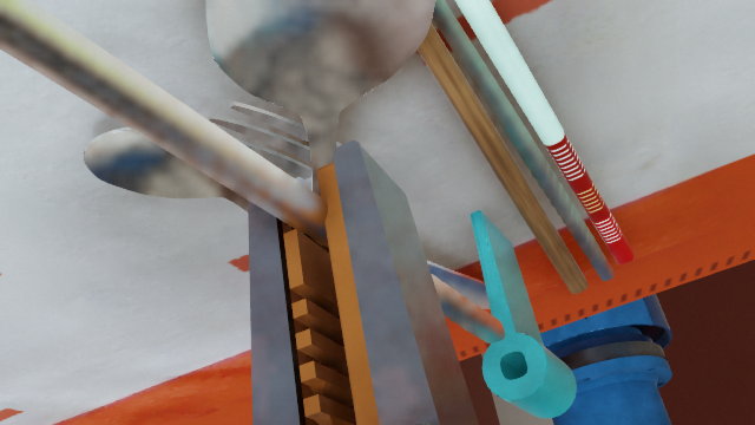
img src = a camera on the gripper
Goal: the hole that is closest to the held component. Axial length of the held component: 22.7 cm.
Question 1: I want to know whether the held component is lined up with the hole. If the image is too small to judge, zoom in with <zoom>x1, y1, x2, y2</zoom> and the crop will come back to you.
<zoom>450, 260, 590, 400</zoom>
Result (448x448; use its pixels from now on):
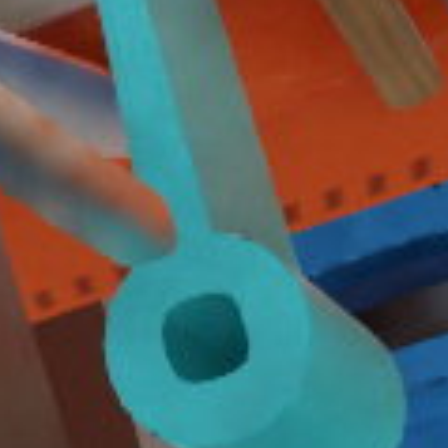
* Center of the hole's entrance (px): [205, 337]
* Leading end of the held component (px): [143, 231]
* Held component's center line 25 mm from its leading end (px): [50, 171]
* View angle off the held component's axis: 17°
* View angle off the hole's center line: 23°
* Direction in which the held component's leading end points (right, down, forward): [0.39, 0.31, 0.87]
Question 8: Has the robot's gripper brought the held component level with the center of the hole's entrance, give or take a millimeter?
No
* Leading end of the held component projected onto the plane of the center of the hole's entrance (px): [234, 298]
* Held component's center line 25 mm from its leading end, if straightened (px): [13, 136]
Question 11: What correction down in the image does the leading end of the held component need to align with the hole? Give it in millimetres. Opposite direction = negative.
3.0
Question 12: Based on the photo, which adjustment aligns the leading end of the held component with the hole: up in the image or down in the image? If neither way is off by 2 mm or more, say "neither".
Down
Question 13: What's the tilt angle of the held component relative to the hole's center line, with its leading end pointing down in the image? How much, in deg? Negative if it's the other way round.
-6
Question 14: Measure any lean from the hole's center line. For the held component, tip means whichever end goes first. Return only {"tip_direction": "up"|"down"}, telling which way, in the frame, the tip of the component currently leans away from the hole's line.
{"tip_direction": "up"}
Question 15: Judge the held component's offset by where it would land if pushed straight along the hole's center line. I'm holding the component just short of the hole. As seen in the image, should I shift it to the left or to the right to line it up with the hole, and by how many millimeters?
To the left, 2.9 mm
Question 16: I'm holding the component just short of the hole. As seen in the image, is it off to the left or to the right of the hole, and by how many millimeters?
To the right, 2.9 mm
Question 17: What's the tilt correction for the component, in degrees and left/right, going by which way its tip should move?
6° right
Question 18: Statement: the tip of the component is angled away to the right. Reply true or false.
false
